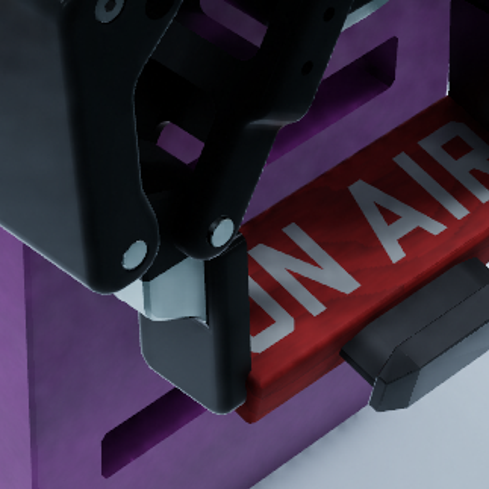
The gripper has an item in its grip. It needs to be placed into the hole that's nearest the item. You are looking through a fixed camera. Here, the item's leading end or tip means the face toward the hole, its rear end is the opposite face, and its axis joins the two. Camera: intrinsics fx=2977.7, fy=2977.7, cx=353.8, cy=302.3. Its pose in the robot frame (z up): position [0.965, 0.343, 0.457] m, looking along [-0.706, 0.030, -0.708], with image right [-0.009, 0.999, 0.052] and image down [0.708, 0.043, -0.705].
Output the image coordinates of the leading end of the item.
(299, 202)
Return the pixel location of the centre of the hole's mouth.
(253, 149)
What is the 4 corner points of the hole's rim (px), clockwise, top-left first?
(98, 219), (398, 33), (394, 84), (98, 272)
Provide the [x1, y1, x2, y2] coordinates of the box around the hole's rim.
[98, 33, 398, 272]
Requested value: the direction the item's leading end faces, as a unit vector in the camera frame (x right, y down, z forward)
[-0.68, -0.65, 0.33]
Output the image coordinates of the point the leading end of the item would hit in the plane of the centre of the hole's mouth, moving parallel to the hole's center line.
(232, 154)
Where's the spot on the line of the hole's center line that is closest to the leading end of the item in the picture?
(319, 196)
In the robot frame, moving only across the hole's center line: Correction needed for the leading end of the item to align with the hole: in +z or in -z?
-z
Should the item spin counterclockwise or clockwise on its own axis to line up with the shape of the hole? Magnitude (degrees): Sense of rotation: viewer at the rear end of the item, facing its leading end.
0°
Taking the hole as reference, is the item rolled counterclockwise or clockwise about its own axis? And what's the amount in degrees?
0°
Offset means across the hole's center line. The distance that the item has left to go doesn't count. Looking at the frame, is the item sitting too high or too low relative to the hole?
Too low
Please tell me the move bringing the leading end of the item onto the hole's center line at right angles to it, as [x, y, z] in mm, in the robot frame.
[-3.7, 3.6, -1.9]
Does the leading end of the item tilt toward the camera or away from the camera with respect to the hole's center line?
Toward
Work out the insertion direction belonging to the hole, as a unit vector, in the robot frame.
[-0.70, -0.72, 0.00]
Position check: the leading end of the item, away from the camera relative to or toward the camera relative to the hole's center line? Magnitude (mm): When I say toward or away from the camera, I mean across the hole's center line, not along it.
4.6 mm toward
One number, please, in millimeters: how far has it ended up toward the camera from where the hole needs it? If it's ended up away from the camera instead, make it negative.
+4.6 mm
